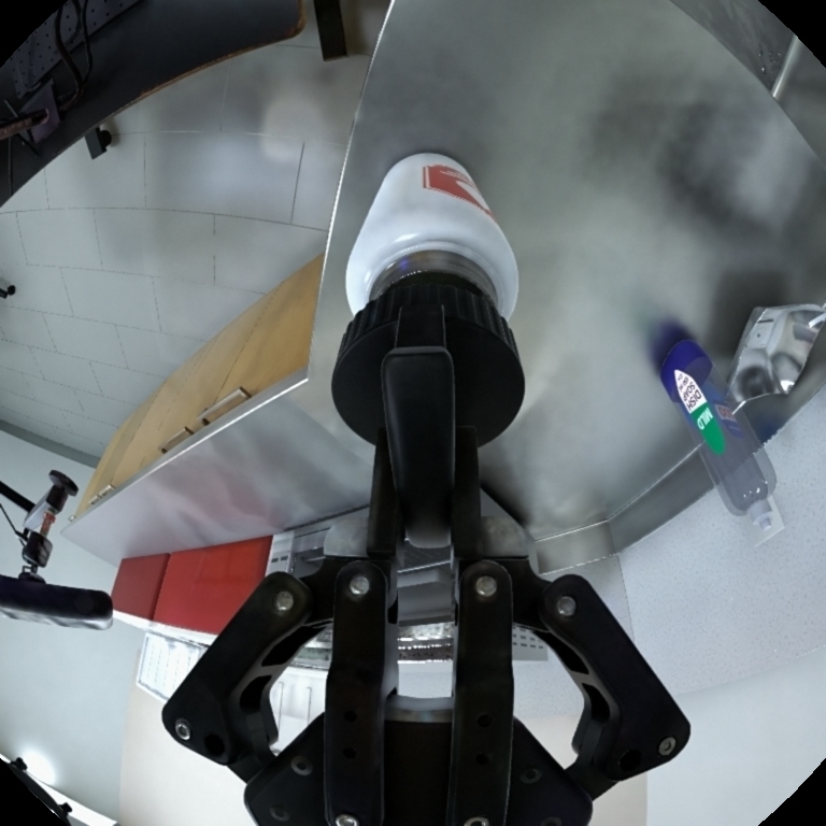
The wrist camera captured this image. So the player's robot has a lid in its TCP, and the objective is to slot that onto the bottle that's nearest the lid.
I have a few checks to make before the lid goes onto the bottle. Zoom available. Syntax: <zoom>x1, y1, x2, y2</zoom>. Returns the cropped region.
<zoom>170, 220, 540, 590</zoom>
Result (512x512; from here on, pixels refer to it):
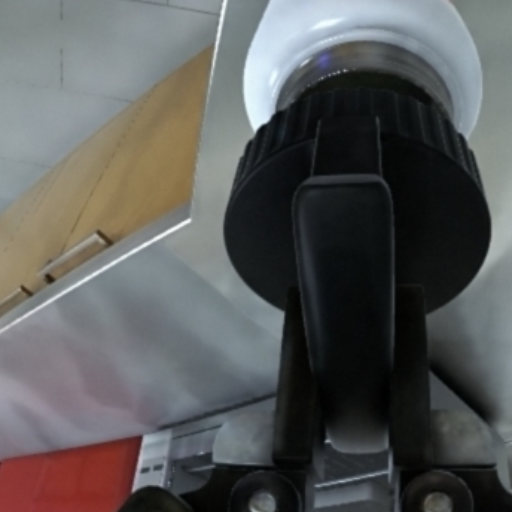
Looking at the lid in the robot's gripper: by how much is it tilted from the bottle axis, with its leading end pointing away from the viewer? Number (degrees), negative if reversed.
1
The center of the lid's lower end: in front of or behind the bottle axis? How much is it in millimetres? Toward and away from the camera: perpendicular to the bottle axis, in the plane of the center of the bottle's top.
behind, 0.1 mm
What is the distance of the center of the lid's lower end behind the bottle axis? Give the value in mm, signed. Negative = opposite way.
0.1
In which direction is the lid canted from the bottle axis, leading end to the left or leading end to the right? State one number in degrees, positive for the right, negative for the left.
0
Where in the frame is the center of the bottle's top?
(365, 148)
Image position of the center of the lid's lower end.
(357, 196)
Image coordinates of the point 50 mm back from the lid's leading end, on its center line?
(357, 344)
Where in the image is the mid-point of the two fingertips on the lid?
(355, 307)
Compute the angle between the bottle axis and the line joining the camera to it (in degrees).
34°
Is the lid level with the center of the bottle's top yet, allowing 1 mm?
no
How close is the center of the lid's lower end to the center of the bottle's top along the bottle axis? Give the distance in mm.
23.6 mm
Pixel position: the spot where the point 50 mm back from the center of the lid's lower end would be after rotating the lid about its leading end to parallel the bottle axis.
(359, 346)
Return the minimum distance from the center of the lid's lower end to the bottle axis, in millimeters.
2.7 mm
